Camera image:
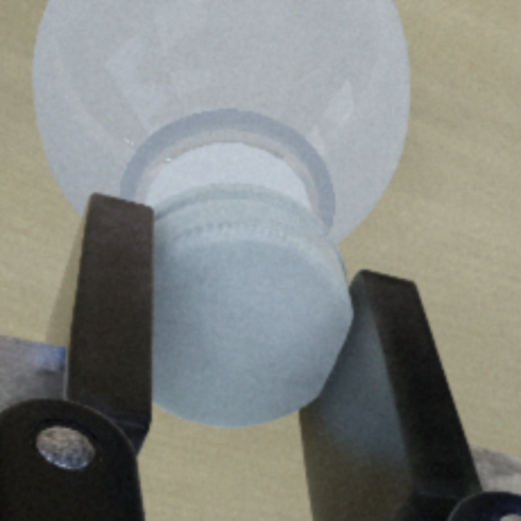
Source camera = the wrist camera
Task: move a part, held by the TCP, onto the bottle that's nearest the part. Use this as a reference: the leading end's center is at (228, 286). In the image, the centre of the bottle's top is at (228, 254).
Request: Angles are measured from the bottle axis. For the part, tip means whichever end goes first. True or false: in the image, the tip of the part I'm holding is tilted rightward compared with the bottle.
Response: False
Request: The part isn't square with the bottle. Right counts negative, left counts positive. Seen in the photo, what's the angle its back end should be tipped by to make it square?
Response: 2°
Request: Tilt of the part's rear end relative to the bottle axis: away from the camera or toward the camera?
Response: toward
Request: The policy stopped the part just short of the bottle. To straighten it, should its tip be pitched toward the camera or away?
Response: Its tip should be pitched toward the camera.
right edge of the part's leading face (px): (344, 279)
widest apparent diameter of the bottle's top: 176 px
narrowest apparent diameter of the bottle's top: 144 px
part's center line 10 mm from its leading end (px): (233, 330)
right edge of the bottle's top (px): (317, 250)
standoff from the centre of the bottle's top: 7.5 mm
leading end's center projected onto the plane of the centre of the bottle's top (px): (226, 253)
